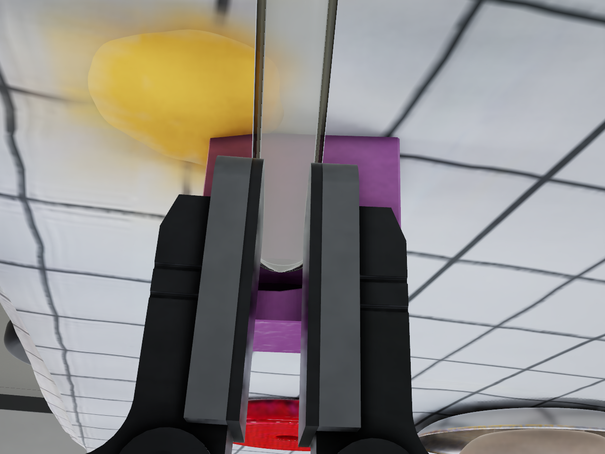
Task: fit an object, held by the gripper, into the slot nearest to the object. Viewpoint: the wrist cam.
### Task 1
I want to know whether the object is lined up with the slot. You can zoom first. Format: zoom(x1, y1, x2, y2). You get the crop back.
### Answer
zoom(190, 160, 400, 370)
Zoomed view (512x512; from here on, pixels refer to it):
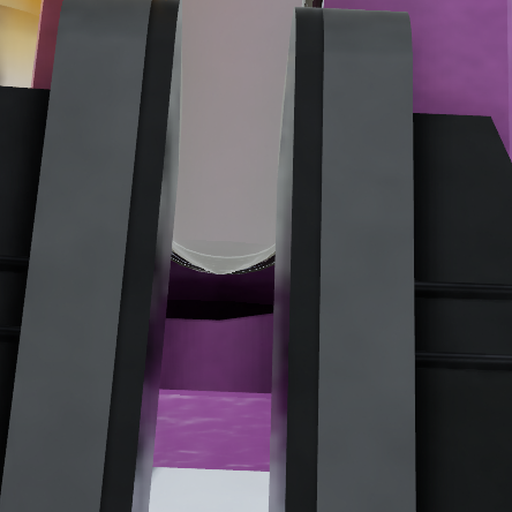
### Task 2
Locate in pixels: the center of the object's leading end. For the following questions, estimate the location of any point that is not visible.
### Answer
[219, 271]
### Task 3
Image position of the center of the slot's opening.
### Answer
[194, 279]
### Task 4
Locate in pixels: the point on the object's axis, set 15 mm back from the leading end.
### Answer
[228, 145]
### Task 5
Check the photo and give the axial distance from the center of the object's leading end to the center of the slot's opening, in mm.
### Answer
2
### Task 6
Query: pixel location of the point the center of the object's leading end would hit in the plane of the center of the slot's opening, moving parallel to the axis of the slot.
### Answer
[221, 284]
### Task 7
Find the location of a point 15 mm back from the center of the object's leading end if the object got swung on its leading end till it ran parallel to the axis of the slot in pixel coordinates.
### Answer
[210, 185]
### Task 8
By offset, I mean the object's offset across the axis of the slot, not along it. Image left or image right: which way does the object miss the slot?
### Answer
Image right
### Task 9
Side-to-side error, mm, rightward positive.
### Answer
2 mm
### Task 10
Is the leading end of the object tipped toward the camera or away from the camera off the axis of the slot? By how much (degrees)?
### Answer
11.4° toward
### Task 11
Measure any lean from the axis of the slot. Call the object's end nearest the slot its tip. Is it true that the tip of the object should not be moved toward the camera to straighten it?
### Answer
Yes
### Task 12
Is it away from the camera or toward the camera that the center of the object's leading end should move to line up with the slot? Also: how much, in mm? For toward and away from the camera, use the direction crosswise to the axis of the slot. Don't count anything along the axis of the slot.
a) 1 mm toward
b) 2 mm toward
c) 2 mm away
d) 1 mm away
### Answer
d
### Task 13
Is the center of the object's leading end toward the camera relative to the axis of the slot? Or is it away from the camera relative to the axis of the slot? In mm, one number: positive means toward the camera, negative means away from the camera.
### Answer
+1
